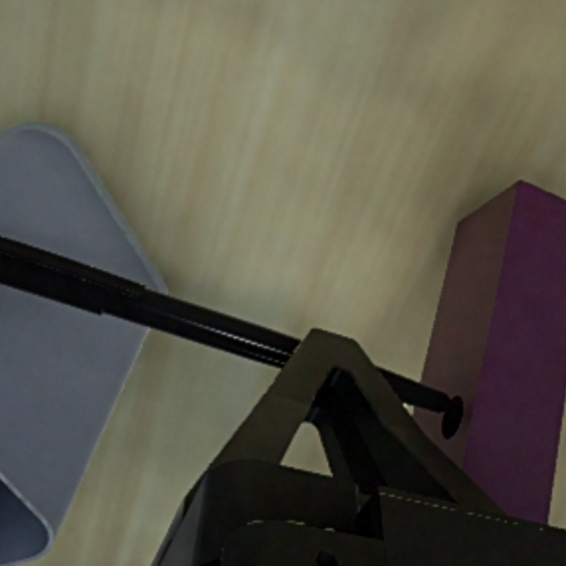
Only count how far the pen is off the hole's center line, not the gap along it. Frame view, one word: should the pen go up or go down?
down
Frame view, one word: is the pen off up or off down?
up
